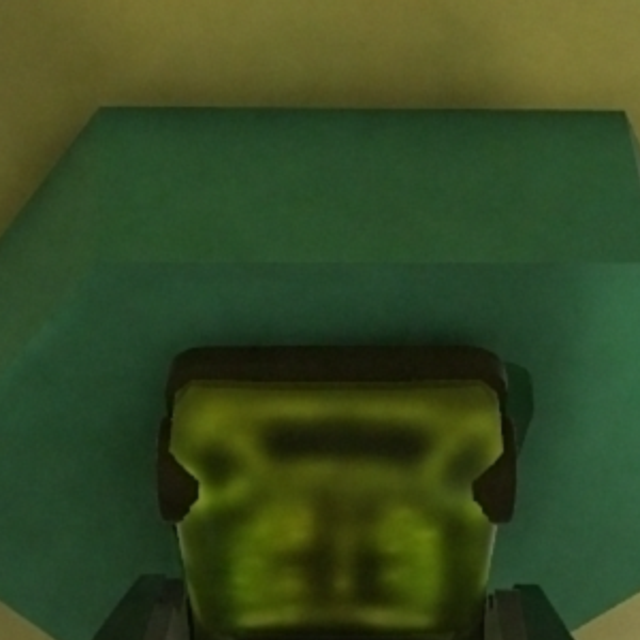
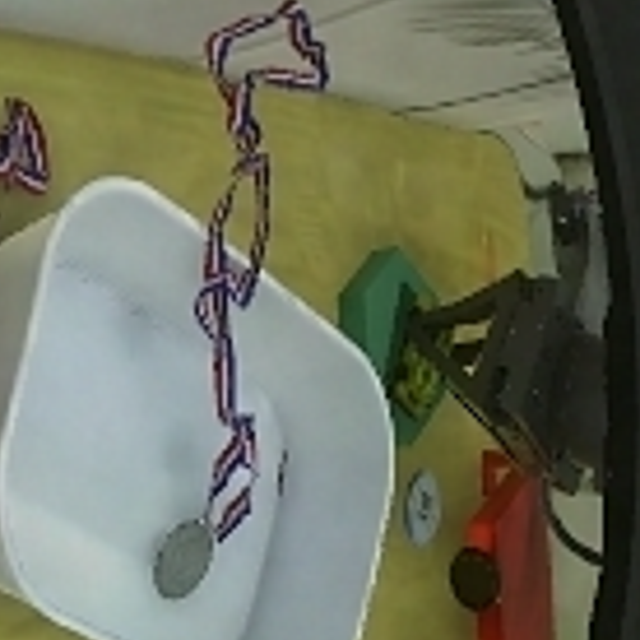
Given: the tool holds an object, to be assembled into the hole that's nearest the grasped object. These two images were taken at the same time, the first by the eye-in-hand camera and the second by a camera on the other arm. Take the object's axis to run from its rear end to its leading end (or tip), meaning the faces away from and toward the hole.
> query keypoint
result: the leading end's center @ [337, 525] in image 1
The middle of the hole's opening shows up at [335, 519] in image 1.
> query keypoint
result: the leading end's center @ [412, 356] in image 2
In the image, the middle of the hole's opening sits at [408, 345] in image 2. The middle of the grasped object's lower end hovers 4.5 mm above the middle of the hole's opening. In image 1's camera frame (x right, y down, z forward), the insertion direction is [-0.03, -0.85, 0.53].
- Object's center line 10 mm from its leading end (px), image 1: [336, 600]
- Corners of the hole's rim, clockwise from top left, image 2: [401, 276], [430, 314], [412, 415], [382, 379]
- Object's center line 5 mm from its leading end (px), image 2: [419, 357]
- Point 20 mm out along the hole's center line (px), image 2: [436, 342]
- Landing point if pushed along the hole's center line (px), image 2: [406, 357]
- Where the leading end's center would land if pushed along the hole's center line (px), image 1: [334, 490]
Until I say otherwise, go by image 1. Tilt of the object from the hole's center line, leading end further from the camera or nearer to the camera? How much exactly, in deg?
Further, 8°
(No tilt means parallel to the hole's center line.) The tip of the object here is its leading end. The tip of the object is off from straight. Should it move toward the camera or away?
toward
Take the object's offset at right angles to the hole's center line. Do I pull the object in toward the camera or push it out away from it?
Push it out away from the camera, 6.3 mm.
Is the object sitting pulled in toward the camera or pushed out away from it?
Pulled in toward the camera, 6.3 mm.
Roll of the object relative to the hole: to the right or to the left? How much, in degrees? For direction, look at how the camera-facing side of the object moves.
Left, 6°
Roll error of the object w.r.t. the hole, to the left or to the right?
Left
